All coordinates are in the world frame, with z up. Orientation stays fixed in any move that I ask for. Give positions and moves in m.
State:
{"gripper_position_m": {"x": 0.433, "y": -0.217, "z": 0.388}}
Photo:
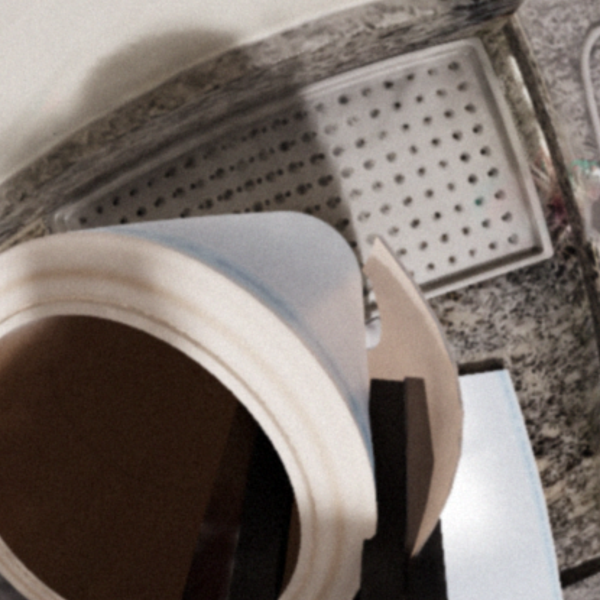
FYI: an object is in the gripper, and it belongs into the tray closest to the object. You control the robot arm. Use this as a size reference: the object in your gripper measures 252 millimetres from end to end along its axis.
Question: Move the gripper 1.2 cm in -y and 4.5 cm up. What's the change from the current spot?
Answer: {"x": 0.000, "y": -0.012, "z": 0.045}
